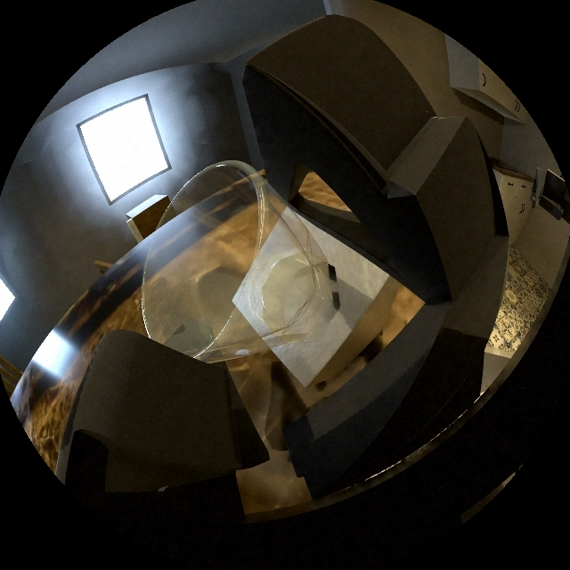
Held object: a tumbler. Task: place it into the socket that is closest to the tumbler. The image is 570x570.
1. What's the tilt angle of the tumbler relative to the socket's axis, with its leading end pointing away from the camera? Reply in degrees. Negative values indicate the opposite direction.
6
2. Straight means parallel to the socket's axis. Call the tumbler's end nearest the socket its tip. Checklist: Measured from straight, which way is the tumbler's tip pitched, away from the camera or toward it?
The tip is pitched 6° away from the camera.
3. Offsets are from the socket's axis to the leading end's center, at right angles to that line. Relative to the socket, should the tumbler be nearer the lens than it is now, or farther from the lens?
Farther
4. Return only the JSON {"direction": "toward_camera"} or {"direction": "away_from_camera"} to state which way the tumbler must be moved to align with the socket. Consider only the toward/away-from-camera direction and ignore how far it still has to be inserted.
{"direction": "away_from_camera"}
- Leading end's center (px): [289, 290]
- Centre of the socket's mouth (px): [295, 296]
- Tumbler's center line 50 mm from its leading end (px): [237, 272]
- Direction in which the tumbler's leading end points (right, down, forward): [0.51, 0.19, 0.84]
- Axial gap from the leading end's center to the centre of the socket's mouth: 16.4 mm
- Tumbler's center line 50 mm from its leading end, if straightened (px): [230, 272]
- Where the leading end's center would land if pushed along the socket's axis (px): [302, 294]
